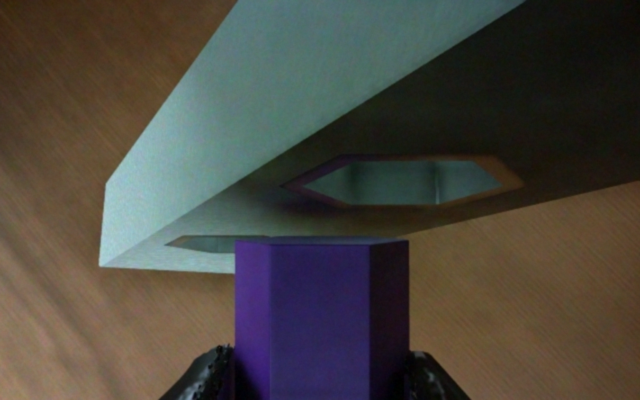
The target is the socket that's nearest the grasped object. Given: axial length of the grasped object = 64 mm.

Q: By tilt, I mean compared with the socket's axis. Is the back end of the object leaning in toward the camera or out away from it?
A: away
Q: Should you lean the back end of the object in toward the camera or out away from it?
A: toward
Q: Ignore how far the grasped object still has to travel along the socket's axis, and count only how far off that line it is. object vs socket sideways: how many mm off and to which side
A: 12.8 mm, left
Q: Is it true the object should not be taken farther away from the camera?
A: Yes
